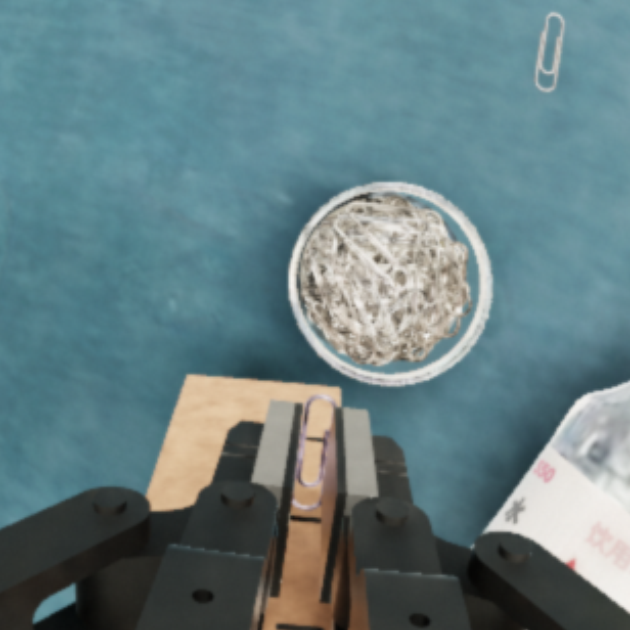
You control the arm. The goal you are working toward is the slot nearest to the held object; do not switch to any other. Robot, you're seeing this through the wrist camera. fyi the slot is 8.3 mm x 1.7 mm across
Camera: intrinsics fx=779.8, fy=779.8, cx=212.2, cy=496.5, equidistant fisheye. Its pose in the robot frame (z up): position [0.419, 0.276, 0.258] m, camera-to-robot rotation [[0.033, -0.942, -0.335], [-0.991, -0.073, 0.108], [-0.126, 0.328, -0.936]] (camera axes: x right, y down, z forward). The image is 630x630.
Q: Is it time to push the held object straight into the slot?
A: Yes. It's lined up and straight, so slide it straight in.
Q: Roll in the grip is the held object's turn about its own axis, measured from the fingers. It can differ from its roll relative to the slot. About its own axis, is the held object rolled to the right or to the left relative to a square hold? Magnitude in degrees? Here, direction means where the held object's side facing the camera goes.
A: 1° right
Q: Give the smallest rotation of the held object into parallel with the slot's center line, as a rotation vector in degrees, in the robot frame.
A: [0, 1, 1]
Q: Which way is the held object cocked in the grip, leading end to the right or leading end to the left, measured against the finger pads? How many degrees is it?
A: 0°
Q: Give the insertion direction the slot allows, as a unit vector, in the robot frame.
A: [-0.96, 0.03, -0.29]
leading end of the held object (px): (305, 510)
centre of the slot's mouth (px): (306, 519)
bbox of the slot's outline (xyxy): [287, 515, 324, 523]
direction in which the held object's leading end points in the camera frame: [-0.04, 0.80, 0.60]
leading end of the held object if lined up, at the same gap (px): (307, 510)
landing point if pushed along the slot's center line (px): (304, 518)
